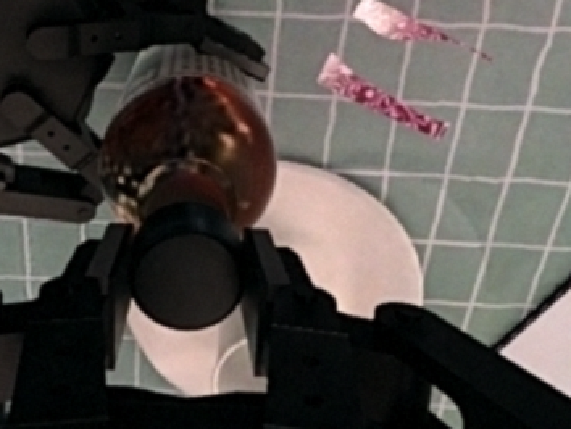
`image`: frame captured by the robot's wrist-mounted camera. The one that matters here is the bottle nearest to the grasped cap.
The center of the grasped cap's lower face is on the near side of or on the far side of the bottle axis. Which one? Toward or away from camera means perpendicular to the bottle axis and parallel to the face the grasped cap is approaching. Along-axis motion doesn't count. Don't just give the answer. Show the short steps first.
Leading end at (187, 251), bottle at (186, 230)
Gap along the axis ≈ 3.4 mm
Pushed straight on, it lands at (187, 245)
Its miss has a component of 15.1 px to the far side
Scale that way ≈ 3.08 px/mm
Offset = 15.1 / 3.08 = 4.9 mm
=> far side
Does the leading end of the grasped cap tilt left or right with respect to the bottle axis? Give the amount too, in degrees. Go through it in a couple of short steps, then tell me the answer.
Leading end at (187, 251)
10 mm back along its center line: (187, 270)
If it were straight, that would be at (186, 272)
The difference has a component of 0.3 px right
At about 3.81 px/mm, that's 0.3 / 3.81 = 0.1 mm
Its back end leans asin(0.1 / 10) = 1° that way, so its leading end points left
=> left, 1°
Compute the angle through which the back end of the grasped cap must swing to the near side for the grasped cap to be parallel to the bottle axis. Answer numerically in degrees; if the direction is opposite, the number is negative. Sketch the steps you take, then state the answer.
Leading end at (187, 251)
10 mm back along its center line: (187, 270)
If it were straight, that would be at (186, 272)
The difference has a component of 2.0 px to the near side
At about 3.25 px/mm, that's 2.0 / 3.25 = 0.6 mm
Its back end leans asin(0.6 / 10) = 3° that way, so its leading end points to the far side
=> -3
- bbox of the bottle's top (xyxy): [141, 189, 230, 268]
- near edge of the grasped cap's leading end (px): (188, 201)
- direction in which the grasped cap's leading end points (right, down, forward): [0.02, -0.30, 0.95]
